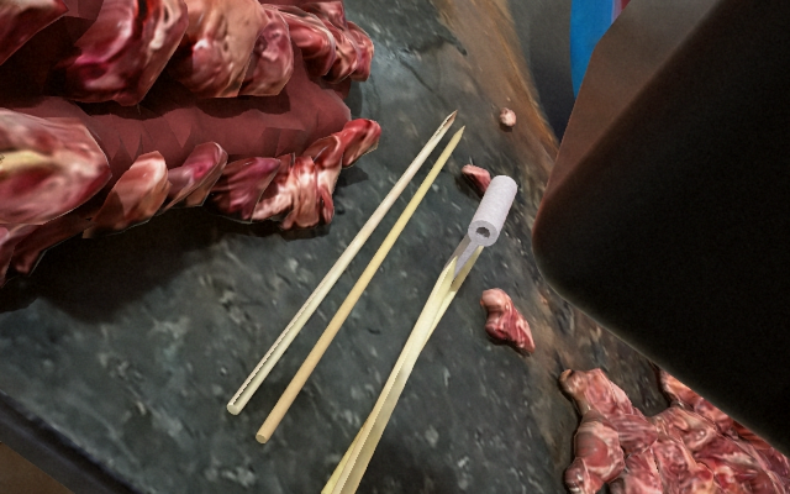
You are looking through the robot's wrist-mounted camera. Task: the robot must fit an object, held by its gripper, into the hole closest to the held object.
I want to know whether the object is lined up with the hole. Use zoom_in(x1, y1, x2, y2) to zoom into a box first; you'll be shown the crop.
zoom_in(400, 180, 530, 310)
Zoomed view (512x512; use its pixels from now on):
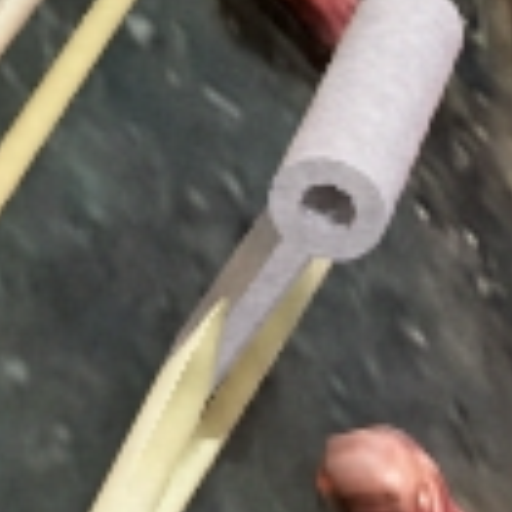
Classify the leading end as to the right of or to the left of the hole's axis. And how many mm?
left, 5.1 mm
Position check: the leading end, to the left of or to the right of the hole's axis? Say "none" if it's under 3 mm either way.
left
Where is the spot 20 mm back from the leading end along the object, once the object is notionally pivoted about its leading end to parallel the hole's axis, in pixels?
[164, 424]
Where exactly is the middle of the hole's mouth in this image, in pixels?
[327, 209]
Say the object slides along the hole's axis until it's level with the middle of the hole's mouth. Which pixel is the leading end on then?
[272, 200]
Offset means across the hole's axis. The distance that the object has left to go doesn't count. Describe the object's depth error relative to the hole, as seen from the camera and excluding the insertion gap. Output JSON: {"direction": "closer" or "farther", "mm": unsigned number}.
{"direction": "farther", "mm": 1.7}
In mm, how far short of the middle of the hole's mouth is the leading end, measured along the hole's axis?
18.0 mm
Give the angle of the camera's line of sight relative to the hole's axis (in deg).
34°
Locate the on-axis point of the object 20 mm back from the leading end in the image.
[171, 411]
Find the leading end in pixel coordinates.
[224, 300]
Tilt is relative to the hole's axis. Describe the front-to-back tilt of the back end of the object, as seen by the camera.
Leaning toward the camera
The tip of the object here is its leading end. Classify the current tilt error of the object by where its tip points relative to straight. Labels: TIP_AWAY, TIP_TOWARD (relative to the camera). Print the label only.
TIP_AWAY
